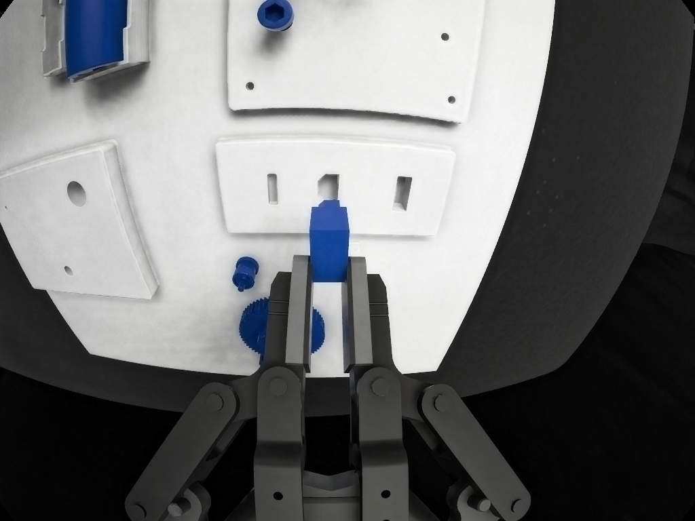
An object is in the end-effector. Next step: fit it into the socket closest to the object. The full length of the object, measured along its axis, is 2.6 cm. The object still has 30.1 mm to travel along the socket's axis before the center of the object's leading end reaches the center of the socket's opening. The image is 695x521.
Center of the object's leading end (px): (328, 218)
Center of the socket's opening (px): (327, 192)
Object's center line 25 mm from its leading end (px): (329, 255)
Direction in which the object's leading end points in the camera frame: [-0.06, -0.60, 0.80]
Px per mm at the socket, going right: 2.1
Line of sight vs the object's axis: 28°
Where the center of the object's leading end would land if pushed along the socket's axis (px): (327, 189)
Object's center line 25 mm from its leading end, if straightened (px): (330, 256)
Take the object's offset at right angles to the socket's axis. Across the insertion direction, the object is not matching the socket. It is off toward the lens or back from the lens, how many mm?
Toward the lens, 1.6 mm.
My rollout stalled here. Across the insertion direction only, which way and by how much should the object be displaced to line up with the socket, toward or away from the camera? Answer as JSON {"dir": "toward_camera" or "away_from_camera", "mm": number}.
{"dir": "away_from_camera", "mm": 1.6}
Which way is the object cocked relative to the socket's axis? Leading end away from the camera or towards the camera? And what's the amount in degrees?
0°
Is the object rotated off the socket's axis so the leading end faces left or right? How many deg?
Right, 1°
